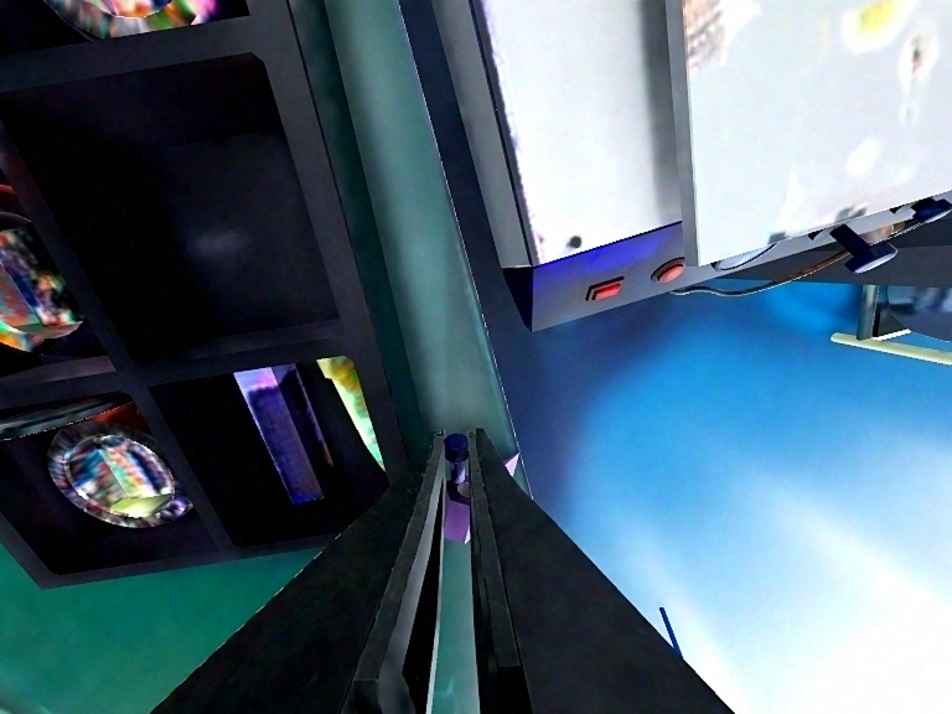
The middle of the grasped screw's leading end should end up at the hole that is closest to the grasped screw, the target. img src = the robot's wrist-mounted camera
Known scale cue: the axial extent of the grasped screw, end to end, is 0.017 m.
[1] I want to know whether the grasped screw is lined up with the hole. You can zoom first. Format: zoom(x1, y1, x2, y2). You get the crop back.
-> zoom(390, 390, 520, 520)
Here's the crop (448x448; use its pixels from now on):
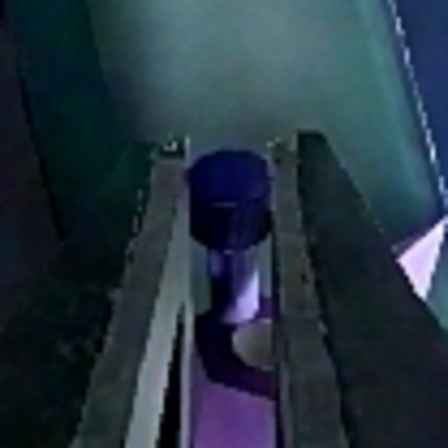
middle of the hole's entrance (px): (263, 342)
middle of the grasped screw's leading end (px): (233, 309)
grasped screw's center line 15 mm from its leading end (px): (230, 190)
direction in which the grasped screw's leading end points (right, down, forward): [0.00, 0.93, 0.38]
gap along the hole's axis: 2 mm
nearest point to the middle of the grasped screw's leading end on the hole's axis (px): (267, 325)
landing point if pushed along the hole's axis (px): (230, 326)

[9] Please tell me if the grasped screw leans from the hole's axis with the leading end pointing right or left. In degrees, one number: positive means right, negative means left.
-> 10

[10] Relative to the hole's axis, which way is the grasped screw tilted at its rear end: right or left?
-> left

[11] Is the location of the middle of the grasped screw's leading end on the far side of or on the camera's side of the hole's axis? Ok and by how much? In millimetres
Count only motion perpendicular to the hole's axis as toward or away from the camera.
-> far side, 1 mm

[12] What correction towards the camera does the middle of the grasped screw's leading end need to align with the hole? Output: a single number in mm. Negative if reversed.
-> 1

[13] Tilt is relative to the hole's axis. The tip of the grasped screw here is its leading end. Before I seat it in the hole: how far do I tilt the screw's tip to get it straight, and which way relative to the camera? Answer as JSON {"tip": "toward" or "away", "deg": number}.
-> {"tip": "toward", "deg": 6}

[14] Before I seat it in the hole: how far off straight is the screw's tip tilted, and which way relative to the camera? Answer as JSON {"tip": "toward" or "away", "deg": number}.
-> {"tip": "away", "deg": 6}
